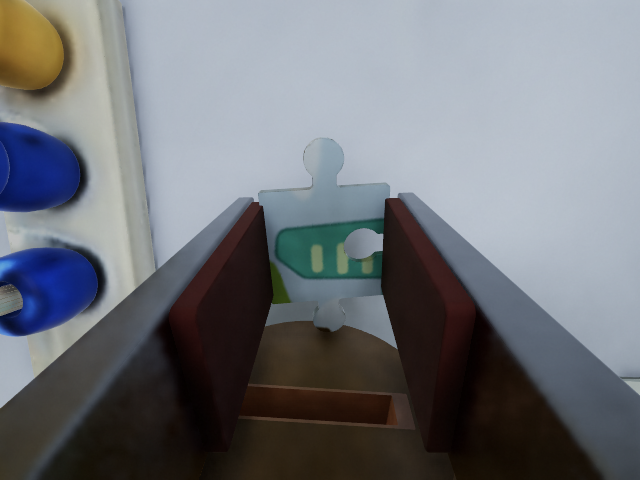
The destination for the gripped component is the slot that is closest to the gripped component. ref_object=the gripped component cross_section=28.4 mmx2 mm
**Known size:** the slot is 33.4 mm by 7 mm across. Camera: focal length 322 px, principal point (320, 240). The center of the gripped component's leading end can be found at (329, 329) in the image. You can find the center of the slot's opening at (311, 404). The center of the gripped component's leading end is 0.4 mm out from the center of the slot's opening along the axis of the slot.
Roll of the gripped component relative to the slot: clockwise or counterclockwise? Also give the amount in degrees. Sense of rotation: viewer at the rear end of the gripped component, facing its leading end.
7.0° counterclockwise

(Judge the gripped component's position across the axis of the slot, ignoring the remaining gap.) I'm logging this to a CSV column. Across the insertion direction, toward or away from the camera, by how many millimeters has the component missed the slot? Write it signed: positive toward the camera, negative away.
-23.1

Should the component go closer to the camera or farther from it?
Closer
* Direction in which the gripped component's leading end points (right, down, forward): [0.04, 0.91, 0.42]
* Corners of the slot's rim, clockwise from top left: (233, 385), (391, 395), (398, 425), (222, 414)
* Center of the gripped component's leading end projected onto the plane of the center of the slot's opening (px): (329, 330)
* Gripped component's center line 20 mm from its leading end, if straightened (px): (334, 262)

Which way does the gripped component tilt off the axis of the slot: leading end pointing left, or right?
Right
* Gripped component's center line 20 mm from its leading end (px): (327, 263)

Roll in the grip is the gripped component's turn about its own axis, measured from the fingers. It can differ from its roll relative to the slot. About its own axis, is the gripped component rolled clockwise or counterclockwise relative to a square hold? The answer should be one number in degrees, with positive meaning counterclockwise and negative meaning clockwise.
+6.7

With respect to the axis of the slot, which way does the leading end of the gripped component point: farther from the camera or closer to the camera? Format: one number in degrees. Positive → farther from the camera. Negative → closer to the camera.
+2.2

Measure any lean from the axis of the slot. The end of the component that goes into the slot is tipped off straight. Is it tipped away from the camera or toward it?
away
